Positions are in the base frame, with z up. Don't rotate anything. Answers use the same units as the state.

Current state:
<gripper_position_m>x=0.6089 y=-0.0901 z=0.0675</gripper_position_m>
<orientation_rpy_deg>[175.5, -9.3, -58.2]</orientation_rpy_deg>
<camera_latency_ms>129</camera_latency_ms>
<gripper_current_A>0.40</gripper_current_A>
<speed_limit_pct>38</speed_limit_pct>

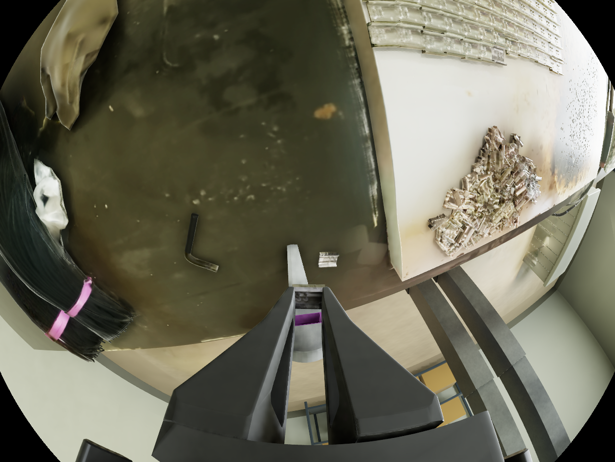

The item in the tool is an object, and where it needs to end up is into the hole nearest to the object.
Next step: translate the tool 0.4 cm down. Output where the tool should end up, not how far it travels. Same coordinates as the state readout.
x=0.6089 y=-0.0901 z=0.0635
